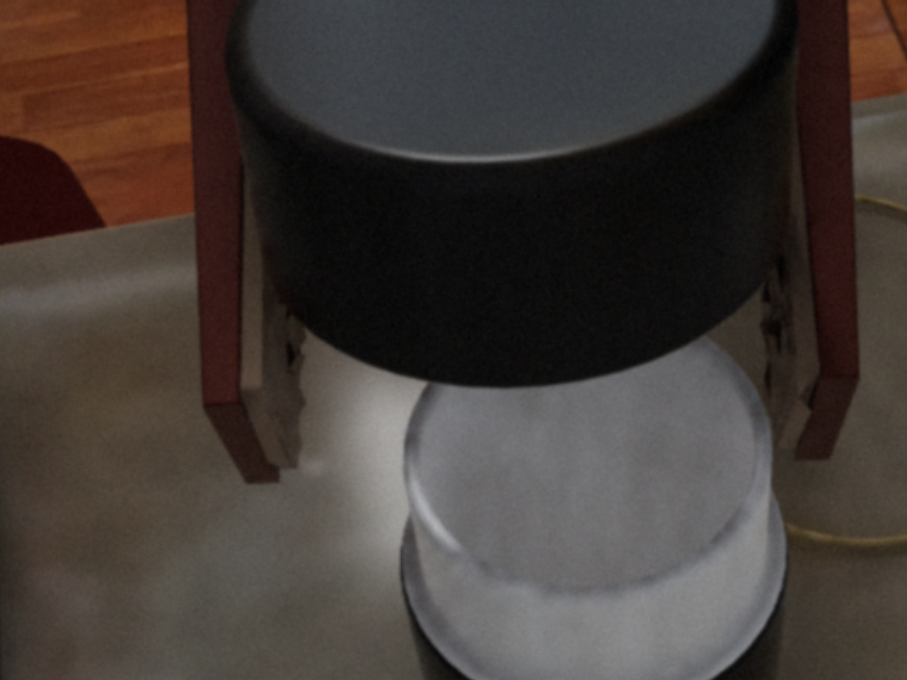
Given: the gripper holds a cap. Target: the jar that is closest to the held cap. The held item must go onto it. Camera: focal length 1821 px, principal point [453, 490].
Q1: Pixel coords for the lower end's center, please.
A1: [523, 216]

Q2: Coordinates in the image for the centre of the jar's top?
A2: [585, 441]

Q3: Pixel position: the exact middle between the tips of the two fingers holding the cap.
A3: [531, 425]

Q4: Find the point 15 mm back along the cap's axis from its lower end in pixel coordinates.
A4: [512, 79]

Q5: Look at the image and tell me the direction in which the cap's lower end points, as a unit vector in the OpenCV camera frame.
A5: [0.09, 0.71, 0.70]

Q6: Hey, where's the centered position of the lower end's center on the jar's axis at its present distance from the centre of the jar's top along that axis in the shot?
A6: [574, 200]

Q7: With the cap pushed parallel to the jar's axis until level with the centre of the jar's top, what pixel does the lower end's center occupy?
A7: [542, 455]

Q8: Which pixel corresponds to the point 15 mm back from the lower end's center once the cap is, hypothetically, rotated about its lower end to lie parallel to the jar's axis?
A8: [513, 98]

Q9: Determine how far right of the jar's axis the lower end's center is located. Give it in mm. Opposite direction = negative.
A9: -5.0

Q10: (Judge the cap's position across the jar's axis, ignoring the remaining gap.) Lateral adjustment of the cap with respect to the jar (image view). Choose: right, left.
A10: Right

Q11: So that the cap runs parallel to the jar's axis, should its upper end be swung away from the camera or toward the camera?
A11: Toward

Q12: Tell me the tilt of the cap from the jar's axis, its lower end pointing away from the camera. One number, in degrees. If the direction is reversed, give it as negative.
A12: -10

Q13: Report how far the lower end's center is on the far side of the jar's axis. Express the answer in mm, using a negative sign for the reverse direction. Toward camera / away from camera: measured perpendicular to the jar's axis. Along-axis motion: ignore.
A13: -1.6

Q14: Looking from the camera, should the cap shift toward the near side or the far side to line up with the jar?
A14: Far side
